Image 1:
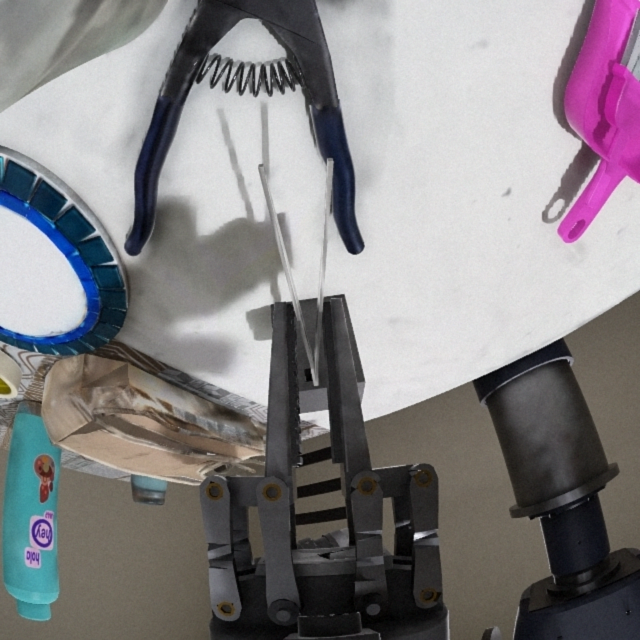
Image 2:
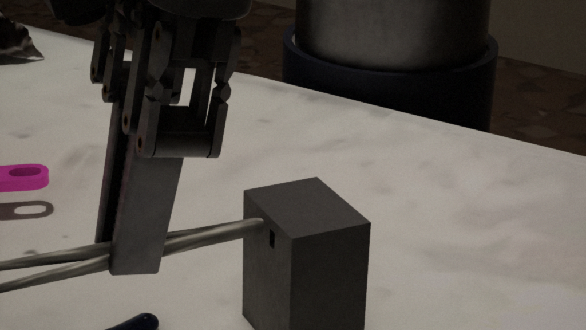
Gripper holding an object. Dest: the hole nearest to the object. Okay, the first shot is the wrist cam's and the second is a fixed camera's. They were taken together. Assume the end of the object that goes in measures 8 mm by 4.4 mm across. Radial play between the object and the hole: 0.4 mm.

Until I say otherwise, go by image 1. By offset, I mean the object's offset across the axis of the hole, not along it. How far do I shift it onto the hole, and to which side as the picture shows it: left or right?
3 mm to the left
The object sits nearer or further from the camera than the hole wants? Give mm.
Nearer, 6 mm.
